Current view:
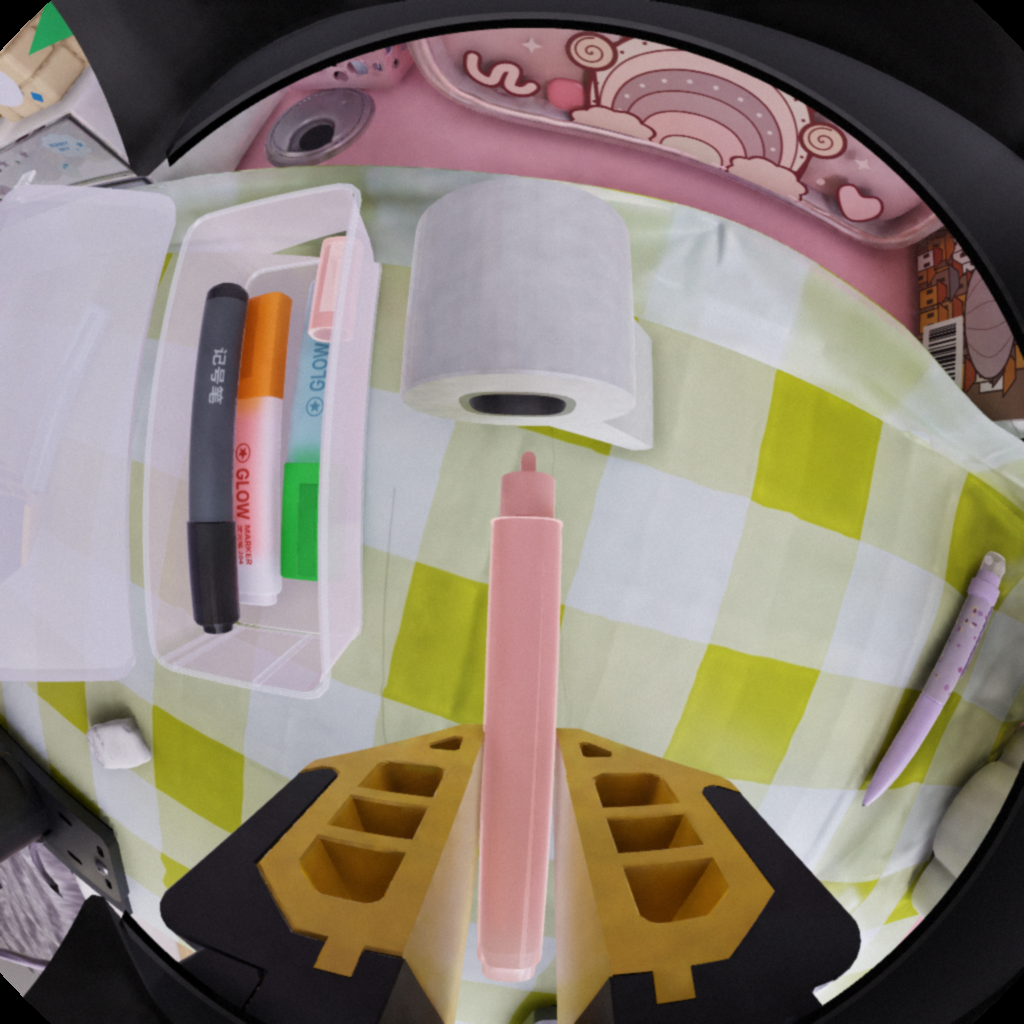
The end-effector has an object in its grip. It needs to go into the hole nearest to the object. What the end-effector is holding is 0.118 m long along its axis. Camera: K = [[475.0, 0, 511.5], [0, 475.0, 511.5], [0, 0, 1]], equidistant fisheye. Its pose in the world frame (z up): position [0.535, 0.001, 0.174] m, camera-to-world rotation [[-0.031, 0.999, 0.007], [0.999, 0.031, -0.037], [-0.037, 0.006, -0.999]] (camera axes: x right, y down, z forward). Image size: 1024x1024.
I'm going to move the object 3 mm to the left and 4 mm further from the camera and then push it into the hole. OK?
No. That move goes the wrong way. Tilt the object's tail end 15° further from the camera, pivoting on its leading end. Move the object 3 mm to the left and 4 mm nearer to the camera. Then slide it straight in.
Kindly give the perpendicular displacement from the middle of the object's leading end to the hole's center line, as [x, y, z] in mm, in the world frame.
[0.0, -2.5, 4.1]
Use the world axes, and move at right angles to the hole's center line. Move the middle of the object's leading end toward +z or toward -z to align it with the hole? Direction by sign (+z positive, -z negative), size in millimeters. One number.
4
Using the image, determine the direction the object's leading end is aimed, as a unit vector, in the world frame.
[-0.97, 0.00, -0.26]
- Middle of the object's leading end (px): (528, 451)
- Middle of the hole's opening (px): (517, 405)
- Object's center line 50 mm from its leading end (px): (520, 694)
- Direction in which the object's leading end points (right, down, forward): [0.04, -0.97, 0.25]
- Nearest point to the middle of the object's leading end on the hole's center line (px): (516, 448)
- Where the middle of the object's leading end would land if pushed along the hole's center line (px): (530, 410)
